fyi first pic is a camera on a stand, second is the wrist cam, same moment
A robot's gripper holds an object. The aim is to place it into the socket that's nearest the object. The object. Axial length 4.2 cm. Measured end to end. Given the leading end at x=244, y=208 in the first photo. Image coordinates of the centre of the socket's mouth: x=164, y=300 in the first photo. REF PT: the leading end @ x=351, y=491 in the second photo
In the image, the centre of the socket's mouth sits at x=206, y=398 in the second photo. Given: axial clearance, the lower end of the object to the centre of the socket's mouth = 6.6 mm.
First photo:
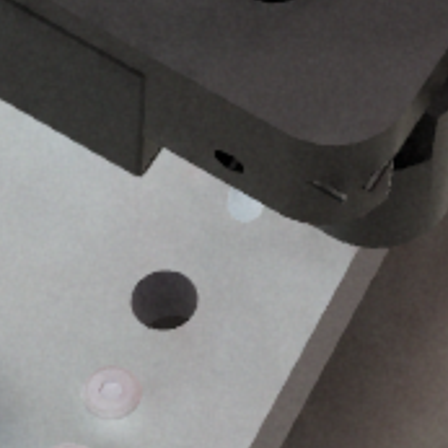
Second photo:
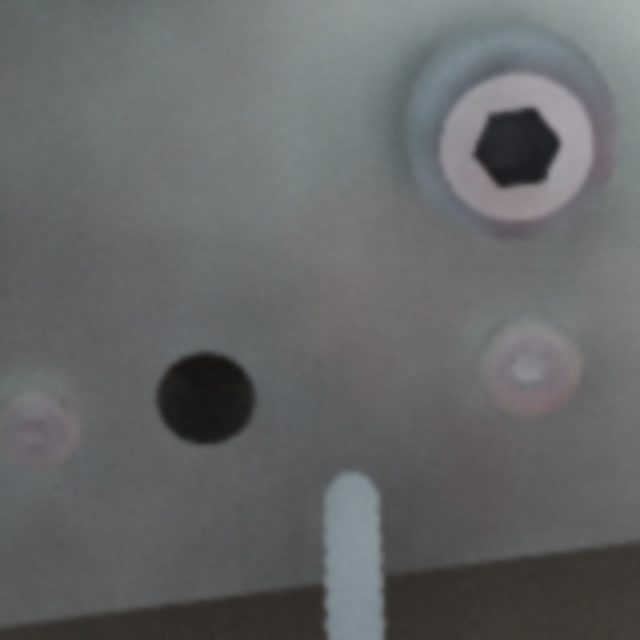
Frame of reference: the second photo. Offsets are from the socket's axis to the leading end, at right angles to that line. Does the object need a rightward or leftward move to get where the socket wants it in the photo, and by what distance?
Leftward, 9.1 mm

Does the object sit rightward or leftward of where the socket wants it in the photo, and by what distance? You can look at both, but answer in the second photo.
Rightward, 9.1 mm

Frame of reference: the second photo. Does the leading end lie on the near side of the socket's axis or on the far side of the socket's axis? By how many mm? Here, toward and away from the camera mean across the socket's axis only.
2.9 mm to the far side

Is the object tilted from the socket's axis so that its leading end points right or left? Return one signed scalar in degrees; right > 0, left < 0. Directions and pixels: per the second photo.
-0.4

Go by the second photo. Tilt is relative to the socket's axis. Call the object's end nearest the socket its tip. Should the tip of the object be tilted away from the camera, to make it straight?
Yes

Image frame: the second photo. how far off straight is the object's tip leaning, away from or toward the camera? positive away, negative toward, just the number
-11.4°

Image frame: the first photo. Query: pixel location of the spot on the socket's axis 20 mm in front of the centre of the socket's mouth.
x=145, y=195

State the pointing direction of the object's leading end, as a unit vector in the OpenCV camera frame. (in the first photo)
[-0.02, 0.33, 0.94]

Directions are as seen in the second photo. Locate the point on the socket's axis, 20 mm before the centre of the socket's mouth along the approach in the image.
x=189, y=547

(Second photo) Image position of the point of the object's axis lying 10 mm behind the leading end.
x=354, y=600

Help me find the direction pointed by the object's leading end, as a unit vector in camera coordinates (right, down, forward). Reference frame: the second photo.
[-0.03, -0.44, 0.90]

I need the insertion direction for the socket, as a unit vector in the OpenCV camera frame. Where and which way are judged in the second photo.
[-0.03, -0.25, 0.97]

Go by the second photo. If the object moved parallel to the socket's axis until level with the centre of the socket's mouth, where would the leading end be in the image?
x=349, y=445

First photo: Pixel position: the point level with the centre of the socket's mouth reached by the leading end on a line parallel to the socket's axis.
x=249, y=242

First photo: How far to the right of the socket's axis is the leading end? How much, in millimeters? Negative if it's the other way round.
+8.5

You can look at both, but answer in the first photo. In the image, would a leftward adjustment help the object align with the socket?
Yes
